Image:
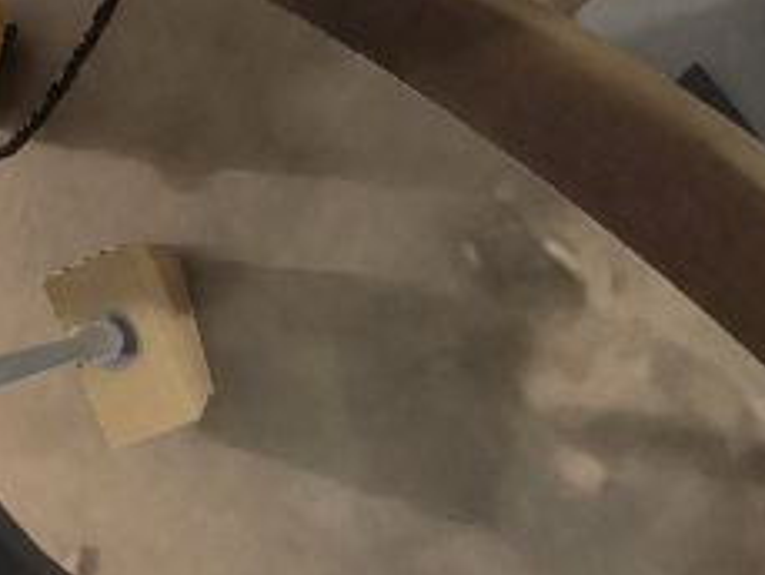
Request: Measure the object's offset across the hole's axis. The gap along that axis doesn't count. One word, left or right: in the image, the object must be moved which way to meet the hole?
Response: right
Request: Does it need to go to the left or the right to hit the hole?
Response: right
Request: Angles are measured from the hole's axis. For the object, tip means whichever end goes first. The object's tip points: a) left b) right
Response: b
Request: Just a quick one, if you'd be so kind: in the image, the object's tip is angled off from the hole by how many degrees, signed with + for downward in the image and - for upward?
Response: +4°
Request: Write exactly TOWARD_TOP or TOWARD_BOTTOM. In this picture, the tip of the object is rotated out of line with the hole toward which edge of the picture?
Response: TOWARD_BOTTOM
